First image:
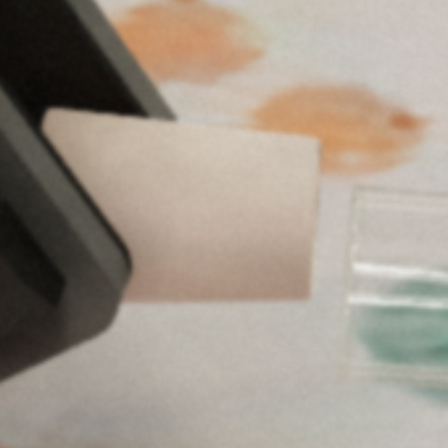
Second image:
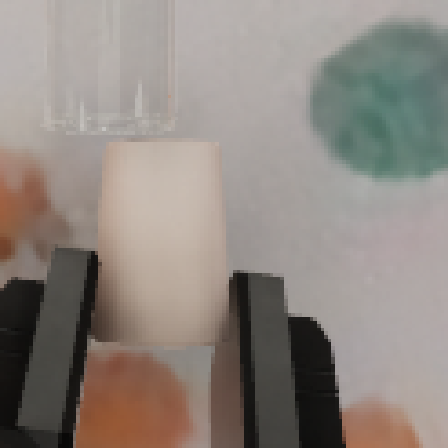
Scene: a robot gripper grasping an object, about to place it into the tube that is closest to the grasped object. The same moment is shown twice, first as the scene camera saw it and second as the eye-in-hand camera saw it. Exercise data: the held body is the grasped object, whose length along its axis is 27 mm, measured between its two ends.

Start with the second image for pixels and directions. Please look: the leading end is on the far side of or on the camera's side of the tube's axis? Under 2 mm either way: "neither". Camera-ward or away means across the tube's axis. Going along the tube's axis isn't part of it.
Camera's side
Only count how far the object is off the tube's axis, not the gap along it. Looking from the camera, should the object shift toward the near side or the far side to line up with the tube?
Far side
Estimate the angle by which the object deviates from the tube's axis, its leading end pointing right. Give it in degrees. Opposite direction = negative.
0
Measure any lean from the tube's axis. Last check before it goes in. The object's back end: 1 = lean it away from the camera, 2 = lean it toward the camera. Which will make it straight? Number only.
2
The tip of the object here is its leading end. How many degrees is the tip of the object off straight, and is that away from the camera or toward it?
2°, toward the camera
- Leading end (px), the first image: [317, 219]
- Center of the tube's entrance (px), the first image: [344, 282]
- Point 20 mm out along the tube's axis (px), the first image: [145, 266]
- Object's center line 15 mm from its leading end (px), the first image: [163, 212]
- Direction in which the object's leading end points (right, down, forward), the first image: [0.99, 0.05, -0.11]
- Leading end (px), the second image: [162, 142]
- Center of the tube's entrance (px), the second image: [109, 127]
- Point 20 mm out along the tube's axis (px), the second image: [108, 264]
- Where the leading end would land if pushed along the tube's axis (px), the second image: [162, 118]
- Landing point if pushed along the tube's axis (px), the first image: [351, 222]
